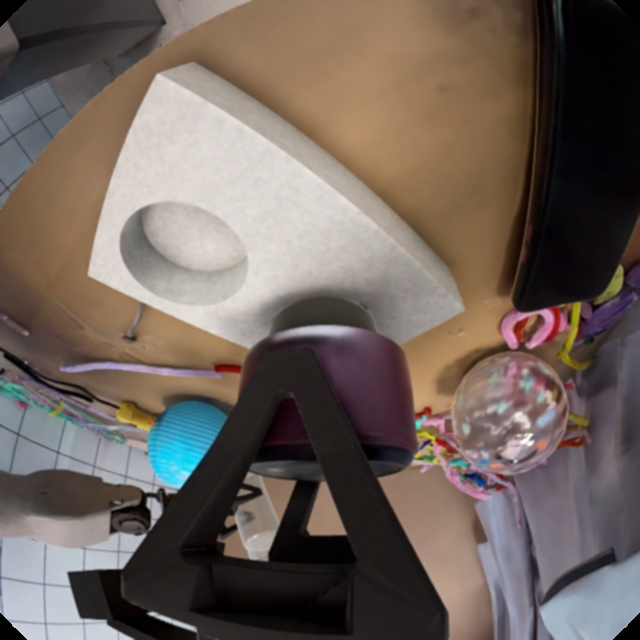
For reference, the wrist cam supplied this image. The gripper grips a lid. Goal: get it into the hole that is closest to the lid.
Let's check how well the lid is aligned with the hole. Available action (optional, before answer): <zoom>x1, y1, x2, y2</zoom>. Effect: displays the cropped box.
<zoom>220, 200, 430, 410</zoom>
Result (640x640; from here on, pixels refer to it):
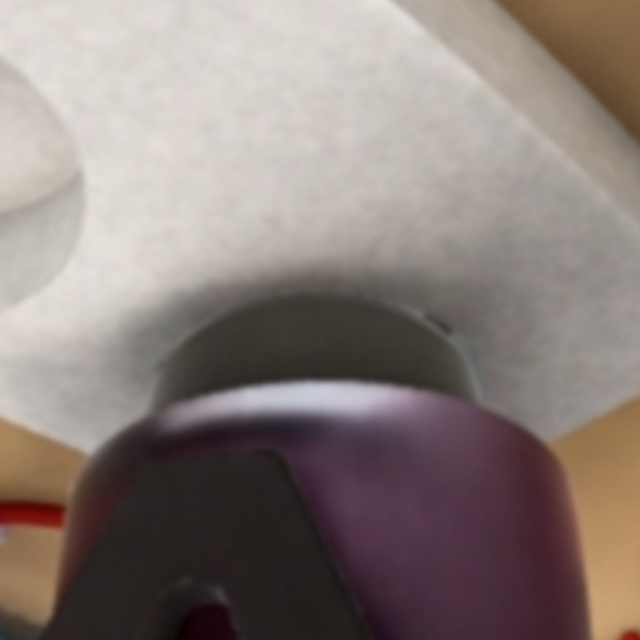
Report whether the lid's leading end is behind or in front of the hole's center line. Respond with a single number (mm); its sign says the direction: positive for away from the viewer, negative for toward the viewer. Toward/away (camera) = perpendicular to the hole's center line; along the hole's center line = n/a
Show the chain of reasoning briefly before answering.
Leading end at [313, 387], hole at [318, 407]
Gap along the axis ≈ 3.1 mm
Pushed straight in, it lands at [313, 370]
Its miss has a component of 37.6 px toward the viewer
Scale that way ≈ 3.67 px/mm
Offset = 37.6 / 3.67 = 10.2 mm
Final answer: -10.2
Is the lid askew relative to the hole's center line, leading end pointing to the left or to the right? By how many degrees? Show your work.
Leading end at [313, 387]
20 mm back along its center line: [314, 505]
If it were straight, that would be at [316, 505]
The difference has a component of 2.4 px to the left
At about 7.23 px/mm, that's 2.4 / 7.23 = 0.3 mm
Its rear end leans asin(0.3 / 20) = 1° that way, so its leading end points to the right
Final answer: Right, 1 degree
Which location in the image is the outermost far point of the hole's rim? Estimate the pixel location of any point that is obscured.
[320, 490]
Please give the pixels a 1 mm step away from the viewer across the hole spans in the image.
3.5
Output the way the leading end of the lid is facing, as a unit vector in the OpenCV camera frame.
[0.00, -0.80, 0.59]
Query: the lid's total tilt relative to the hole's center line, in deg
1 degree
